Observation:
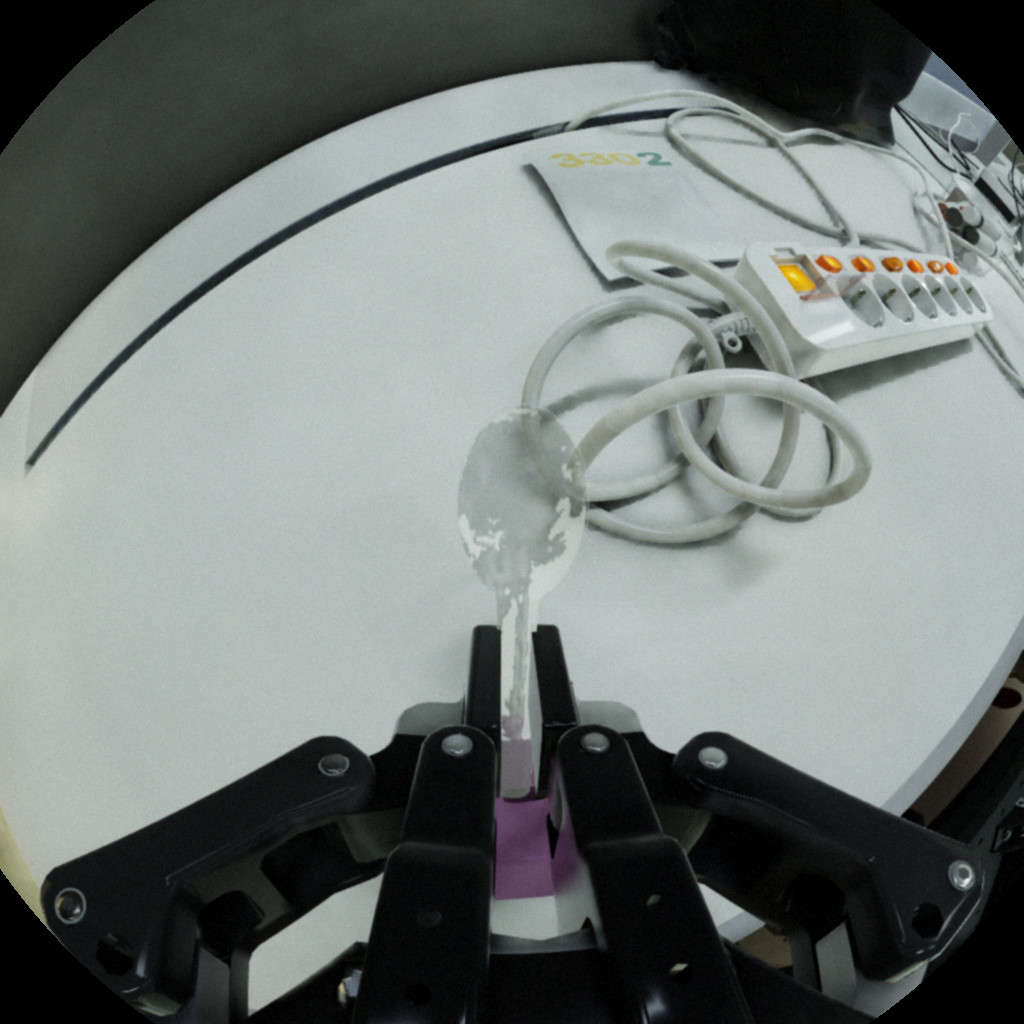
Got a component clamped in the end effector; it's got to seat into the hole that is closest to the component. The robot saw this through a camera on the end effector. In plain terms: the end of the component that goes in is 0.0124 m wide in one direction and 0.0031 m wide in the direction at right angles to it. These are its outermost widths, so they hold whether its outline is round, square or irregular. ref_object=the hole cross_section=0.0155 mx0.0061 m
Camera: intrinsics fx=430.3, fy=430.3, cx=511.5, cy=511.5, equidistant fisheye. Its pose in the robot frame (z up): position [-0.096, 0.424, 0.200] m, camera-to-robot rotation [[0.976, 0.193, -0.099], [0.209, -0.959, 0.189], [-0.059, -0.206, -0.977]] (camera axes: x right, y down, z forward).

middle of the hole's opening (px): [526, 794]
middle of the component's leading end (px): [510, 795]
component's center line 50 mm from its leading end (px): [515, 687]
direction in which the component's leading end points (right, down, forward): [-0.03, 0.95, 0.30]
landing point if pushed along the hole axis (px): [510, 796]

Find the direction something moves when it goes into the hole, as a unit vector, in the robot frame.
[0.35, -0.80, -0.49]

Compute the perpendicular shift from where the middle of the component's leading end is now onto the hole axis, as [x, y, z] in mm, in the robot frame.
[4.9, 2.0, 0.2]

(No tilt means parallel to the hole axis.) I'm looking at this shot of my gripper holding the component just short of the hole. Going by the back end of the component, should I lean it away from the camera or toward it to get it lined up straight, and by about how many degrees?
Away from the camera, 3.6°

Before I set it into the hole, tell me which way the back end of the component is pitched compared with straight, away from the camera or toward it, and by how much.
Toward the camera by 3.6°

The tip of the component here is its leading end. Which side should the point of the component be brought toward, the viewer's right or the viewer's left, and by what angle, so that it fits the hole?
The viewer's right, 12.9°

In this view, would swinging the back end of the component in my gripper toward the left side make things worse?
No

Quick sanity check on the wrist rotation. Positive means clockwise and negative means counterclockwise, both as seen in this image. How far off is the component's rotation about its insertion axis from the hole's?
6.5°

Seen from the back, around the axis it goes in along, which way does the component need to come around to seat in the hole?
Counterclockwise

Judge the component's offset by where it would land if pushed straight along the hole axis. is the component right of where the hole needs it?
no

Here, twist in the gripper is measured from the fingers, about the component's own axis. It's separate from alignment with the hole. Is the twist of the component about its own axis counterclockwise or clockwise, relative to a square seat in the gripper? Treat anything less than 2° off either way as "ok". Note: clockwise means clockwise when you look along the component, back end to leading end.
clockwise
